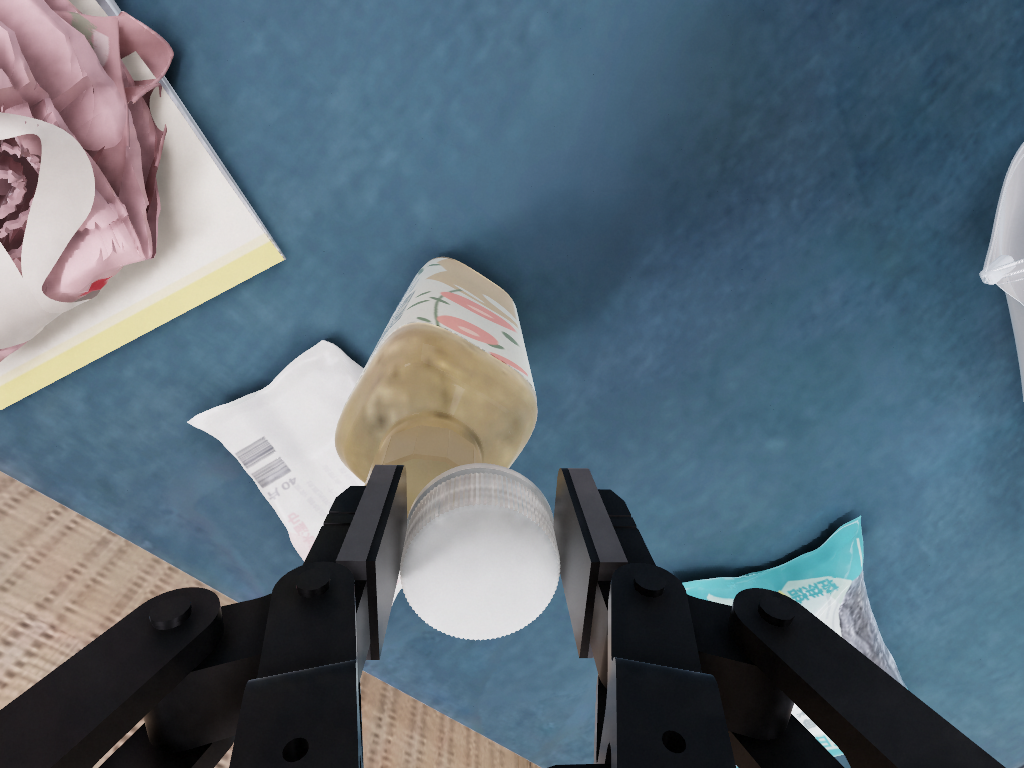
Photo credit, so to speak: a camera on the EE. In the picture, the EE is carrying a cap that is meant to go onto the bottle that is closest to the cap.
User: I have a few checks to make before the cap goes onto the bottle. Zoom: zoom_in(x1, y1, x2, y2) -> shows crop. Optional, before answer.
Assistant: zoom_in(340, 340, 700, 700)
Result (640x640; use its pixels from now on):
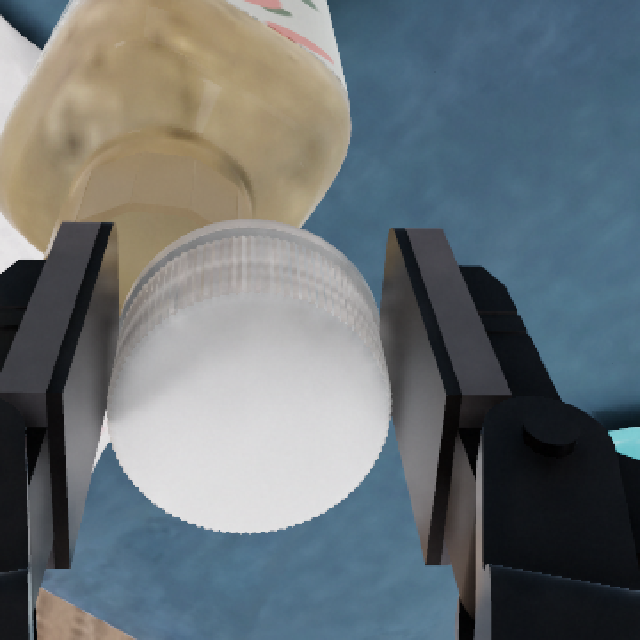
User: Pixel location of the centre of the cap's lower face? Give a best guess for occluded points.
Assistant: [249, 338]
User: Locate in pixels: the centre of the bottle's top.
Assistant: [148, 296]
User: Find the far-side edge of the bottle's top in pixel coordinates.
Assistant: [144, 382]
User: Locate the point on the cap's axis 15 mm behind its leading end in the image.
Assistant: [250, 400]
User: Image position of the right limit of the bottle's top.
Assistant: [257, 302]
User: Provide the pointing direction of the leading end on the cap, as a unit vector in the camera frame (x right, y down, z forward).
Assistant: [-0.06, -0.27, 0.96]
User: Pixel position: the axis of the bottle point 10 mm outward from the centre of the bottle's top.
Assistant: [141, 340]
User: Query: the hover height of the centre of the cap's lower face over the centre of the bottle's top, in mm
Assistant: 5.4 mm
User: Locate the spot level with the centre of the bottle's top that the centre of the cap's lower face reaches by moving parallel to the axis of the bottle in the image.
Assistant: [249, 315]
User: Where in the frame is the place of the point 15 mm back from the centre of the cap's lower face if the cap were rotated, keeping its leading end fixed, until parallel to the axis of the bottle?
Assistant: [249, 413]
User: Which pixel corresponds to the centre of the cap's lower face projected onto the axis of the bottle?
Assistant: [144, 319]
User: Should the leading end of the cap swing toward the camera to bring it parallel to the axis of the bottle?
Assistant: yes
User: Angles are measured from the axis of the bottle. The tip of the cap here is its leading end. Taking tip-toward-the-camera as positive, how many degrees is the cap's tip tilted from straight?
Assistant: -8 degrees
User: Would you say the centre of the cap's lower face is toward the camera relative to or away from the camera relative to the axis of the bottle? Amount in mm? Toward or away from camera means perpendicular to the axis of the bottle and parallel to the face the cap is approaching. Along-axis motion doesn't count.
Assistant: away, 2.4 mm
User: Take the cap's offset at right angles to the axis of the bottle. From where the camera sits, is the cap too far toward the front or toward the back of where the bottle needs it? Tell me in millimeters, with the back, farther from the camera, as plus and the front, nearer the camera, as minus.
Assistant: +2.4 mm
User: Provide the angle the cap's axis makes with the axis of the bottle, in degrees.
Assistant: 8 degrees
